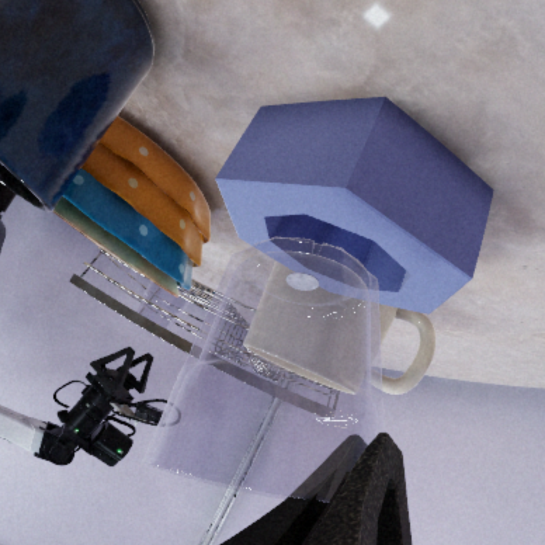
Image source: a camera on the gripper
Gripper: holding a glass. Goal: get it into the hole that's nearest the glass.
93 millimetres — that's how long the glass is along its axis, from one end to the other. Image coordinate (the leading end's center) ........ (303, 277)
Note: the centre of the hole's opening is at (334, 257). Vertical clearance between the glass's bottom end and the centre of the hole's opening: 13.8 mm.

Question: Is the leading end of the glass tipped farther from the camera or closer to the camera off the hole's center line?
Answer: farther

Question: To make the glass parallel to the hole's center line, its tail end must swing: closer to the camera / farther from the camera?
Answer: farther

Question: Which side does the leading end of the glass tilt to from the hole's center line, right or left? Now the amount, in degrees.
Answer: 12.9° left

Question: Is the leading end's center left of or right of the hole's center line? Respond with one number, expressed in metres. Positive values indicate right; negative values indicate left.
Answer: -0.0089

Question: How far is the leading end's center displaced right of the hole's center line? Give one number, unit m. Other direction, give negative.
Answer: -0.0089

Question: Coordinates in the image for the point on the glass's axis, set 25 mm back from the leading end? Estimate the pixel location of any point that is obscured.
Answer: (293, 328)

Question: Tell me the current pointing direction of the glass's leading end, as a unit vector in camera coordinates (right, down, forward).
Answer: [0.15, -0.71, 0.69]

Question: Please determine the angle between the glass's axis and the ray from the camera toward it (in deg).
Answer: 59.0

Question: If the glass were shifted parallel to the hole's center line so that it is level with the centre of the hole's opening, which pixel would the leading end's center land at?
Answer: (315, 250)

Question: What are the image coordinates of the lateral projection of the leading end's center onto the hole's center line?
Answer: (322, 284)
